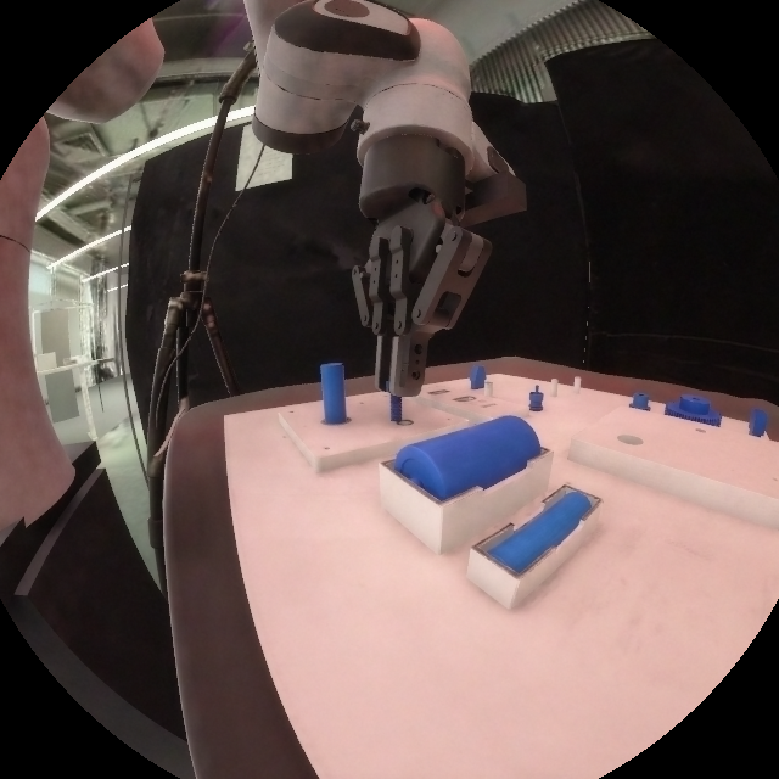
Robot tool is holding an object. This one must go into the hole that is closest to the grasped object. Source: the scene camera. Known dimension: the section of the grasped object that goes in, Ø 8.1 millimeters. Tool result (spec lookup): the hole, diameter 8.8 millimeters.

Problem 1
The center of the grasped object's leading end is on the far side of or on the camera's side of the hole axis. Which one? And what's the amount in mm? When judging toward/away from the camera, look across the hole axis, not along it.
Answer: Unclear from this view: somewhere between 1.0 mm to the camera's side and 11.0 mm to the far side. A closer look or another angle would help.
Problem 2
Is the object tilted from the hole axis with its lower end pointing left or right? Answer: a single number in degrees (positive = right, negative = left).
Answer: -1
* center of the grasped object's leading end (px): (396, 420)
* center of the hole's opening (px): (404, 422)
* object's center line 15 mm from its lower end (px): (396, 398)
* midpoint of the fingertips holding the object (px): (397, 382)
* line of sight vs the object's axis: 74°
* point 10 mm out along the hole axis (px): (404, 408)
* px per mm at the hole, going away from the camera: 0.4
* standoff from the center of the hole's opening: 1.2 mm
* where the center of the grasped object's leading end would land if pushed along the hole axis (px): (396, 421)
